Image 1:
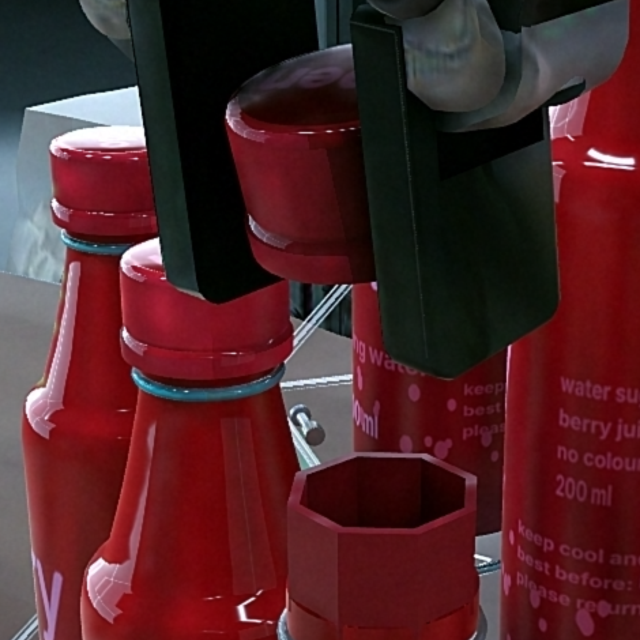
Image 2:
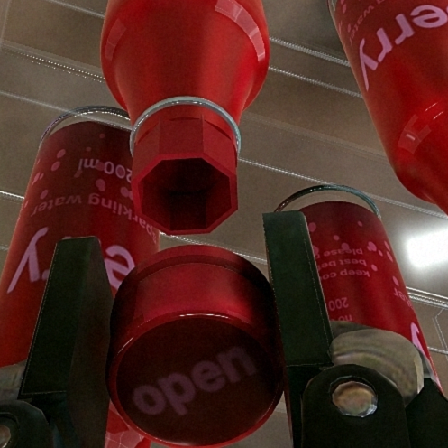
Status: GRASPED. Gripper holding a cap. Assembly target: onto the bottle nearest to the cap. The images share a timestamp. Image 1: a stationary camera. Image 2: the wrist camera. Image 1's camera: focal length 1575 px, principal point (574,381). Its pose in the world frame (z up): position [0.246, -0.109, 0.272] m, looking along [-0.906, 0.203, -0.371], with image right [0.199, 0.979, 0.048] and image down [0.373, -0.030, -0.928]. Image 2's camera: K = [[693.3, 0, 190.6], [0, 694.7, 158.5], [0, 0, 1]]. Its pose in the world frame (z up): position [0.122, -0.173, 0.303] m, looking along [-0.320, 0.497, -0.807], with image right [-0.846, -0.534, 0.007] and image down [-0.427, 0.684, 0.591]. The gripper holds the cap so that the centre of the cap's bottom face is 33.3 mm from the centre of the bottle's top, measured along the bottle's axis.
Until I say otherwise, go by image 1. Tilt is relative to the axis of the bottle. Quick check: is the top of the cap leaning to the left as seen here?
Yes.

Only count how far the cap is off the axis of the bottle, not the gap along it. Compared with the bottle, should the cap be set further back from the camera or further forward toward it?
Further forward

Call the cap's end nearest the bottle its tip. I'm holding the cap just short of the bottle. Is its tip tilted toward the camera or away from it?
Away from the camera.

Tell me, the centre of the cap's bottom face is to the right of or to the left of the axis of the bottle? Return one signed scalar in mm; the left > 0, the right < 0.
0.8

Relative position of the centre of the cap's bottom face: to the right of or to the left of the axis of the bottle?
Left

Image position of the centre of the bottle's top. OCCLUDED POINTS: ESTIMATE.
(384,491)

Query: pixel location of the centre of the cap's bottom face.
(378,222)

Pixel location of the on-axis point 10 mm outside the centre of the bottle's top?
(384,415)

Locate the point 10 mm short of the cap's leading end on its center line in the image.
(361,142)

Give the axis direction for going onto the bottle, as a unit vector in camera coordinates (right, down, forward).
[-0.05, 0.93, 0.37]

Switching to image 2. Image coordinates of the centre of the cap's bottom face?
(195,317)

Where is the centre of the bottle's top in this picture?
(184,195)

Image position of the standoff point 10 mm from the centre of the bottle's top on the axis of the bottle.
(184,226)

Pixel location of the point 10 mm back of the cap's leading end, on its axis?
(195,353)

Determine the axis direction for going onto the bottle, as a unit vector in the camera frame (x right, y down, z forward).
[-0.01, -0.59, 0.81]

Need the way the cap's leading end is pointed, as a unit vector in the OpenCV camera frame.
[0.00, -0.38, 0.93]

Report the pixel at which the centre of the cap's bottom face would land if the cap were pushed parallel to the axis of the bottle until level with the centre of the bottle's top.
(193,196)

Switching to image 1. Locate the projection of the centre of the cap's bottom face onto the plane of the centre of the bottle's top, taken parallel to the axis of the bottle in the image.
(377,485)

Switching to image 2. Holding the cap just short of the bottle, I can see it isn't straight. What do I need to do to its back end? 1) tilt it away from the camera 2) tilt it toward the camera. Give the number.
1
